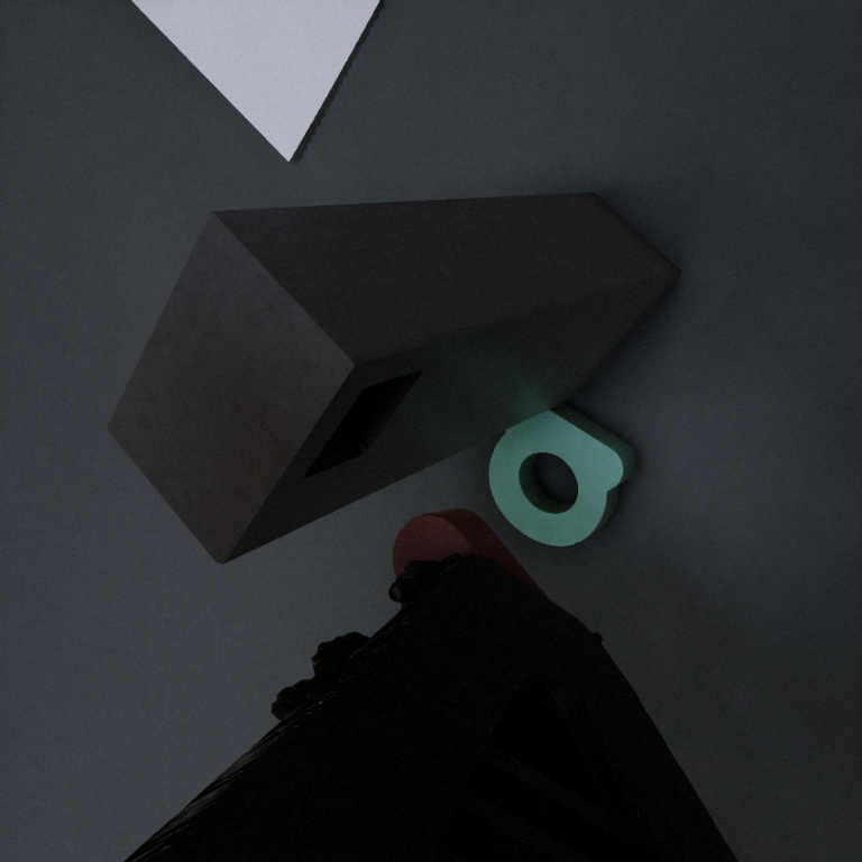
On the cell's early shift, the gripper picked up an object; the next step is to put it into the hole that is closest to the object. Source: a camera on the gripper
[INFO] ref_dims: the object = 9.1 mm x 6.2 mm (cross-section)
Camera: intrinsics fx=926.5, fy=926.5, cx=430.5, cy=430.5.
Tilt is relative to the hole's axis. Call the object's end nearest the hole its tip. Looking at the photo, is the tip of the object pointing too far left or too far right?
It's pointing too far right.
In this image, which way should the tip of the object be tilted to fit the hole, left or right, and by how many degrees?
Left, 4 degrees
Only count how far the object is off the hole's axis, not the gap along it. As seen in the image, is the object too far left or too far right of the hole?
Too far left
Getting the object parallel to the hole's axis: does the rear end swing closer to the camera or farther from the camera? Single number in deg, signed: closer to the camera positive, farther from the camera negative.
-6
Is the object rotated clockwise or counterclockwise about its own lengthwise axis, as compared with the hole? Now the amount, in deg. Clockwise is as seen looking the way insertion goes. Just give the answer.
Clockwise, 9°
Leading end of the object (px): [419, 522]
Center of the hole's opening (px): [364, 423]
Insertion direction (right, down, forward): [-0.67, -0.70, 0.25]
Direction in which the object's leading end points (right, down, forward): [-0.60, -0.72, 0.35]
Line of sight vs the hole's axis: 73°
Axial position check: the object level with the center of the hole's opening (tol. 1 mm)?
No
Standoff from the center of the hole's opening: 11.5 mm
